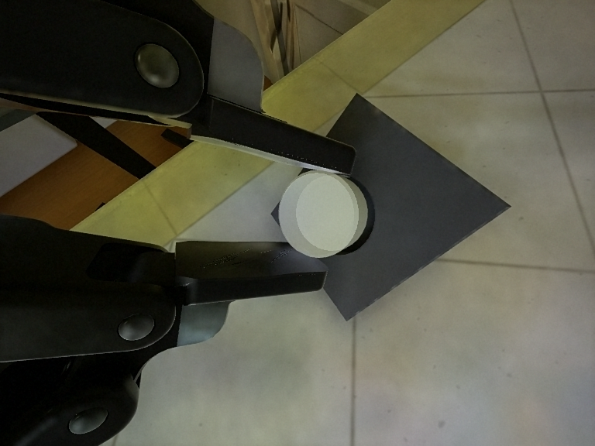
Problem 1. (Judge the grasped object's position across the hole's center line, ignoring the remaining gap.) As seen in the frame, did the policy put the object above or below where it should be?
Above

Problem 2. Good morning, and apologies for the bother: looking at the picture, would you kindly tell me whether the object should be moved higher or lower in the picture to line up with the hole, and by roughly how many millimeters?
Lower, by 0.7 mm

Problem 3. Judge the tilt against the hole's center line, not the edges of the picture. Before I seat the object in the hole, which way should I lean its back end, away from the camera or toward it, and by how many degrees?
Away from the camera, by 9 degrees.

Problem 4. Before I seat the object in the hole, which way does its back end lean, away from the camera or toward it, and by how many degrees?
Toward the camera, by 9 degrees.
